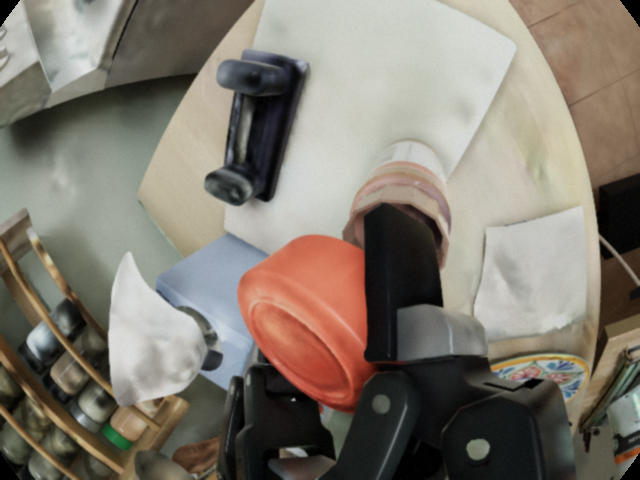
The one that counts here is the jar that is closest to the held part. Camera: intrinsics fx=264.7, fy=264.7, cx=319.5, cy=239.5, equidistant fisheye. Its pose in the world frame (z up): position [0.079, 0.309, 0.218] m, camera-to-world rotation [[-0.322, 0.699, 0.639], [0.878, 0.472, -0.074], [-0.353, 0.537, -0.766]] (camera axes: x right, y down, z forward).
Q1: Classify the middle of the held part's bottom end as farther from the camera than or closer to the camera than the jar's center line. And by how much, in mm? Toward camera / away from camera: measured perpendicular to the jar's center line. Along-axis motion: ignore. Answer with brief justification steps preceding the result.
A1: Leading end at [339, 313], jar at [394, 249]
Gap along the axis ≈ 43.7 mm
Pushed straight on, it lands at [369, 239]
Its miss has a component of 1.7 px closer to the camera
Scale that way ≈ 1.86 px/mm
Offset = 1.7 / 1.86 = 0.9 mm
So: closer, 0.9 mm

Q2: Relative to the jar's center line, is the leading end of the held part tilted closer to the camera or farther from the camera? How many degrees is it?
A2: 0°

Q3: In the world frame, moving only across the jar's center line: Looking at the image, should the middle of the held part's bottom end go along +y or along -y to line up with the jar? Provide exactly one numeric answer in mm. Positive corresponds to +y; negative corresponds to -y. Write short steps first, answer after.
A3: Move right ≈ 11.9 mm, along [-0.24, 0.97, 0.00]
Move farther from the camera ≈ 0.9 mm, along [0.97, 0.24, 0.00]
y: 11.9 × 0.97 + 0.9 × 0.24 = 11.8 mm
So: 11.8

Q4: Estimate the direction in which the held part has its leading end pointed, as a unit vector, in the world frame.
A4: [-0.07, 0.30, -0.95]

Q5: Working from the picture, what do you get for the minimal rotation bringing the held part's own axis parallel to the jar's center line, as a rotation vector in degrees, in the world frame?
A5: [-17, -4, 0]
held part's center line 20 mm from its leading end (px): [297, 354]
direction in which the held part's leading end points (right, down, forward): [0.62, -0.42, 0.67]
